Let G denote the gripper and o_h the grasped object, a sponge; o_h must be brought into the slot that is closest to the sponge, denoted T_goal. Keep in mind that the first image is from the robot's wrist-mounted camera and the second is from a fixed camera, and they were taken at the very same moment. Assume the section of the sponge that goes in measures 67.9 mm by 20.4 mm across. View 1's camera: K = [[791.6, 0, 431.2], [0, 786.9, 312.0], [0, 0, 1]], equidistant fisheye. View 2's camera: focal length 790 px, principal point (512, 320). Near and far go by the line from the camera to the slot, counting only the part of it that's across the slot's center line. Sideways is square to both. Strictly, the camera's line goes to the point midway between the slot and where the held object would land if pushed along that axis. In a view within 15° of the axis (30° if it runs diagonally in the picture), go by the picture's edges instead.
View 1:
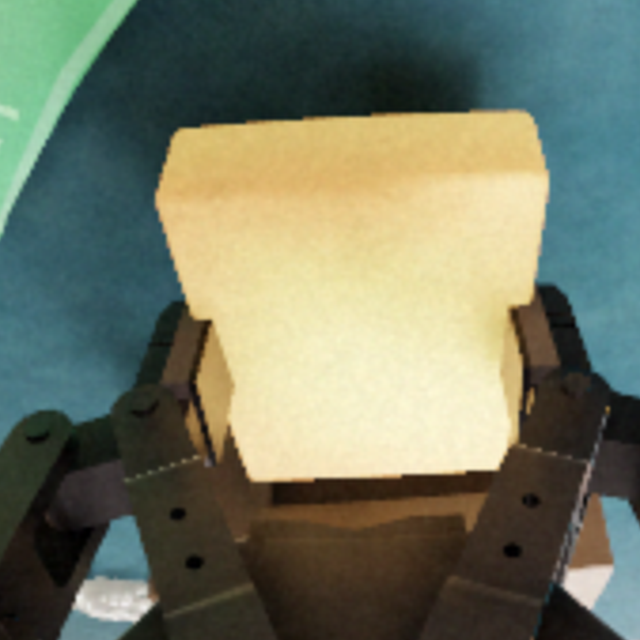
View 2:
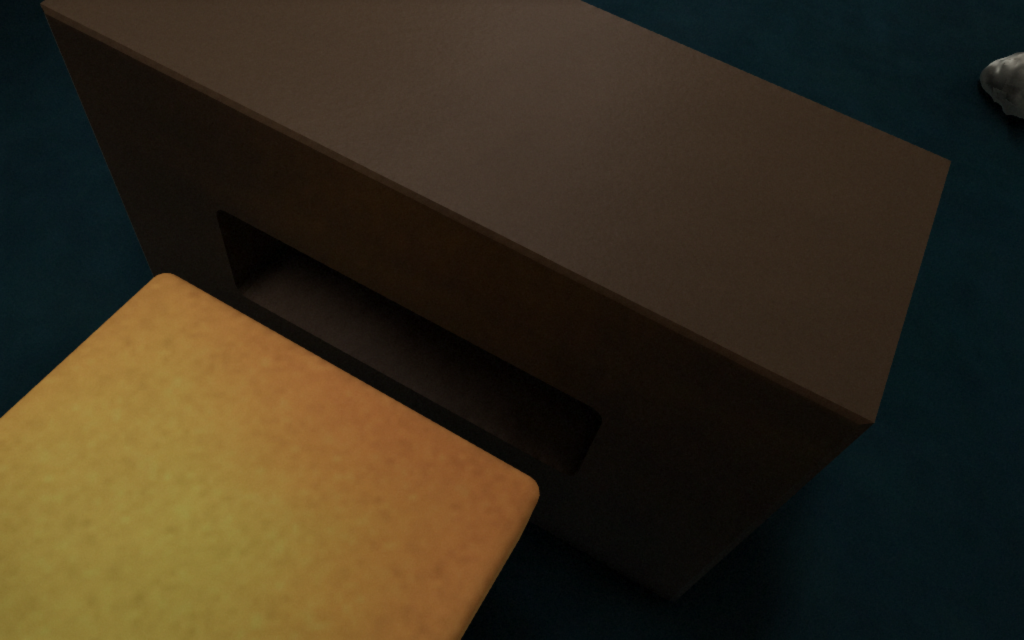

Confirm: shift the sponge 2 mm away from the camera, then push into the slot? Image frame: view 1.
Yes. It's already straight, so go ahead.
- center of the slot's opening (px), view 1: (376, 462)
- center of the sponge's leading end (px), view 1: (375, 445)
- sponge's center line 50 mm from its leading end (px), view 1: (360, 329)
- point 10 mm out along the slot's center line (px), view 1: (374, 444)
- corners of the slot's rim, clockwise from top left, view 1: (252, 432), (497, 416), (508, 490), (249, 507)
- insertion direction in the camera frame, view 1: [0.00, 0.64, 0.77]
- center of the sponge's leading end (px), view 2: (348, 398)
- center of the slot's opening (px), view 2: (398, 346)
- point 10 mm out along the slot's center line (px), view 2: (364, 390)
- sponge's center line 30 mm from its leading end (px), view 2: (220, 563)
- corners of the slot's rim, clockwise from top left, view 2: (213, 205), (605, 414), (574, 479), (237, 292)
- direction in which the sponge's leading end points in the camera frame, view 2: [0.47, -0.70, 0.54]
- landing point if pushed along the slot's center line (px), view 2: (396, 337)
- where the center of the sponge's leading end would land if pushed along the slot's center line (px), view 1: (378, 469)
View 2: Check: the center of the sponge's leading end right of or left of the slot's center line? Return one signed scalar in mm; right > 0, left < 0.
-1
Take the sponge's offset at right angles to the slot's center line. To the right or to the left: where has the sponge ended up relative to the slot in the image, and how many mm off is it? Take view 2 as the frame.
To the left, 1 mm
